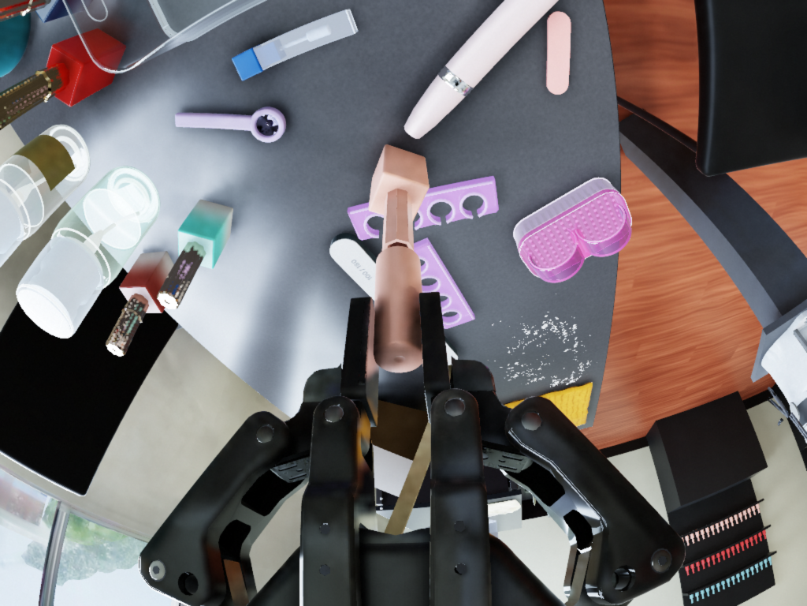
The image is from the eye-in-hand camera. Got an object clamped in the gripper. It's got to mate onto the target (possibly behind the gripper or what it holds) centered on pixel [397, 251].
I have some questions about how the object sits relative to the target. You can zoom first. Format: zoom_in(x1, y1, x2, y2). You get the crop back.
zoom_in(320, 210, 470, 360)
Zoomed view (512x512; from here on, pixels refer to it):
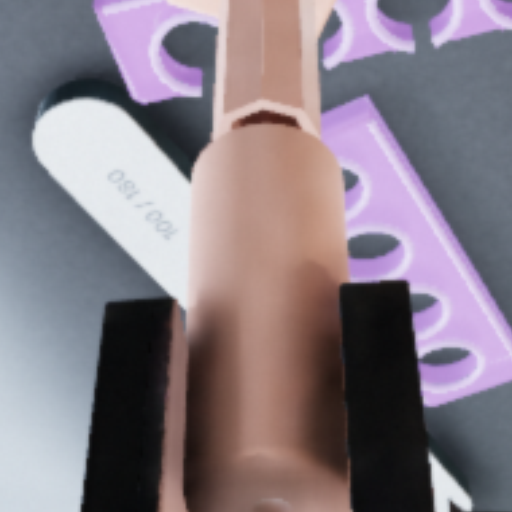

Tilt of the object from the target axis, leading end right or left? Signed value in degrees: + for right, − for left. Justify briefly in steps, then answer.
Leading end at (267, 184)
30 mm back along its center line: (269, 373)
If it were straight, that would be at (266, 378)
The difference has a component of 2.9 px right
At about 9.87 px/mm, that's 2.9 / 9.87 = 0.3 mm
Its rear end leans asin(0.3 / 30) = 1° that way, so its leading end points left
Answer: -1

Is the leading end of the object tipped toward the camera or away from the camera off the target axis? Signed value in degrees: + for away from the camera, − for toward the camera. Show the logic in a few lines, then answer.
If it were straight, the object would be seen about 41° from end-on
It's seen about 39° from end-on
Its rear end leans 41 - 39 = 2° toward the camera, so its leading end points away from the camera
Answer: 2

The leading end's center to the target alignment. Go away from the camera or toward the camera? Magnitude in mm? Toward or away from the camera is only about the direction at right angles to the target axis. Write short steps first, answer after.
Leading end at (267, 184), target at (266, 143)
Gap along the axis ≈ 10.6 mm
Pushed straight on, it lands at (267, 128)
Its miss has a component of 14.7 px toward the camera
Scale that way ≈ 6.23 px/mm
Offset = 14.7 / 6.23 = 2.4 mm
Answer: 2.4 mm away
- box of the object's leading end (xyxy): [191, 123, 342, 240]
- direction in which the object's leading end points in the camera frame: [-0.02, -0.71, 0.70]
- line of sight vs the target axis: 39 degrees
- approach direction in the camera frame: [-0.01, -0.73, 0.68]
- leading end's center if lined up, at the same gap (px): (266, 199)
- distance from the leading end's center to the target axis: 2.4 mm
